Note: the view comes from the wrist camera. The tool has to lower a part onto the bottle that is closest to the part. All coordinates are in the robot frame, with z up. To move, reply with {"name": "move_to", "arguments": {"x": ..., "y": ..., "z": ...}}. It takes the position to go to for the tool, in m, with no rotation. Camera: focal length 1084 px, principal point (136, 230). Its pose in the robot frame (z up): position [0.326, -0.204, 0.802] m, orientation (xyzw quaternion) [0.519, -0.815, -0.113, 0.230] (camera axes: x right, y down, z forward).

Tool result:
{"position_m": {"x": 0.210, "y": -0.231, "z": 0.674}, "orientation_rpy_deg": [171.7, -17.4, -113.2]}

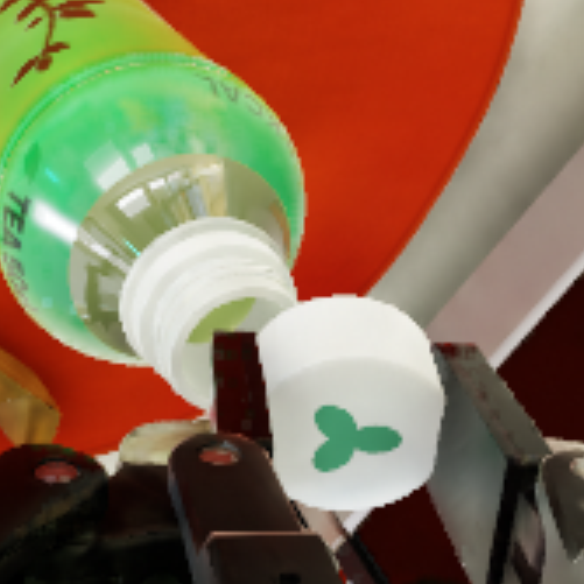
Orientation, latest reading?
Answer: [171.7, -17.4, -113.2]

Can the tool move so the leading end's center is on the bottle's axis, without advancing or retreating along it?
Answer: {"name": "move_to", "arguments": {"x": 0.212, "y": -0.219, "z": 0.674}}
